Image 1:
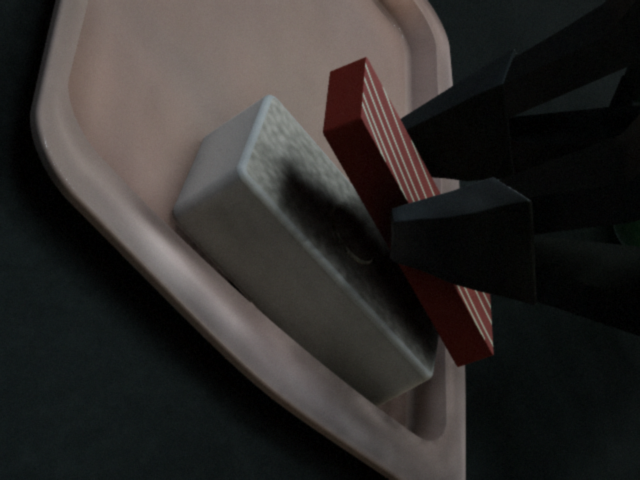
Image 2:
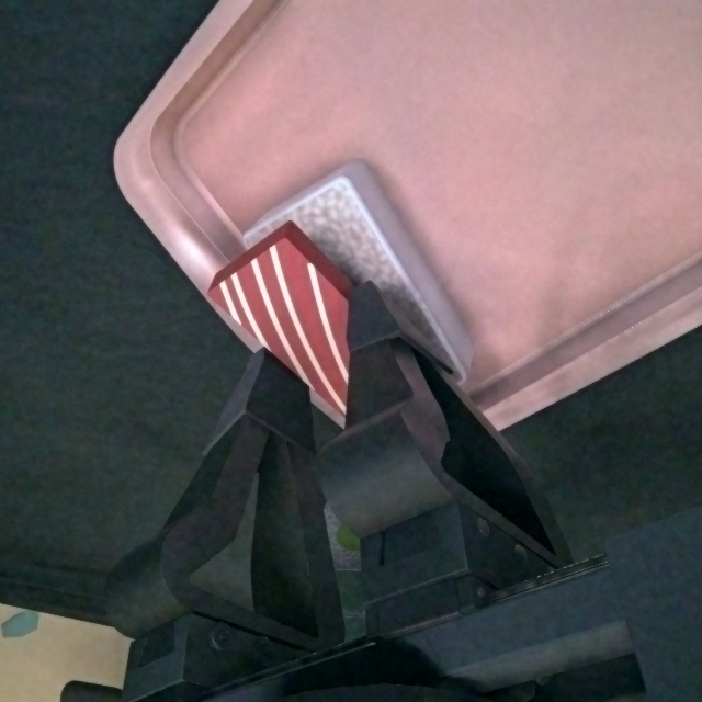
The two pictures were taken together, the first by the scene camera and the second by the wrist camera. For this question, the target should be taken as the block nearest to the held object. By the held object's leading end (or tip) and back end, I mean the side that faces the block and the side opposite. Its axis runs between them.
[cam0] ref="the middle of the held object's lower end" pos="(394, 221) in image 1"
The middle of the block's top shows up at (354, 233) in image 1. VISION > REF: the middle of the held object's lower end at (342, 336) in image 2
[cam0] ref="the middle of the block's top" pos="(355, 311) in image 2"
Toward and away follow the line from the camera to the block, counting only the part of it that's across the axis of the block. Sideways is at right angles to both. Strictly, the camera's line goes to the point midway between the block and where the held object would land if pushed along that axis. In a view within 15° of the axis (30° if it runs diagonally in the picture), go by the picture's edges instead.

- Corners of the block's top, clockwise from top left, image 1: (273, 88), (448, 289), (435, 380), (244, 168)
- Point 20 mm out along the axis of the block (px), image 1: (421, 192)
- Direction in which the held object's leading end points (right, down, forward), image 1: [-0.90, 0.33, 0.30]
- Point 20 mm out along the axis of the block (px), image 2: (336, 344)
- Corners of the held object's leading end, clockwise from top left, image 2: (214, 274), (288, 216), (458, 392), (385, 431)
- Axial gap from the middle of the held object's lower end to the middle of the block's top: 11.0 mm
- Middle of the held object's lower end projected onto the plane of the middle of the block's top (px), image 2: (352, 319)
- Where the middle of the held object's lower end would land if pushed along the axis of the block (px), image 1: (357, 243)
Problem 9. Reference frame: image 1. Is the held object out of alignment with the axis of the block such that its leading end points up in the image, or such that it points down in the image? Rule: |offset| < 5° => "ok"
Up
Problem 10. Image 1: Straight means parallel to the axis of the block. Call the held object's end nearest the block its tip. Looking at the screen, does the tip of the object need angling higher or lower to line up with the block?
Lower
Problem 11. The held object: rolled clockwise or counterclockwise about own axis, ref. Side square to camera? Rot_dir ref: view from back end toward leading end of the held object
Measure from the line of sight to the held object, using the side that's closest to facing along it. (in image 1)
Counterclockwise
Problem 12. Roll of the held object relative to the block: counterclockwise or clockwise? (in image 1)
Counterclockwise
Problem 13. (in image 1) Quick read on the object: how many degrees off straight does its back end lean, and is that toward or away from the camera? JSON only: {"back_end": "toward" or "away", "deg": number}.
{"back_end": "away", "deg": 8.8}
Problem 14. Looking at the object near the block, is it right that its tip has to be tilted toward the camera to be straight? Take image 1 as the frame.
No
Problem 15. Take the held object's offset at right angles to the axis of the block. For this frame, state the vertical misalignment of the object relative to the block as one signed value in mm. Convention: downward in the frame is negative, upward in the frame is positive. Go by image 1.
-2.4 mm
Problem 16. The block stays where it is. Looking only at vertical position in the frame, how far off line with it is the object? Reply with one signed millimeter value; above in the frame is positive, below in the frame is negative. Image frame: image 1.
-2.4 mm
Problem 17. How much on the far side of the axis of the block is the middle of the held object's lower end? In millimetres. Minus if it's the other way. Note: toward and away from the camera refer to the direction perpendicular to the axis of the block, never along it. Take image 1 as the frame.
-1.2
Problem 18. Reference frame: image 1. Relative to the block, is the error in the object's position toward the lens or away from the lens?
Toward the lens
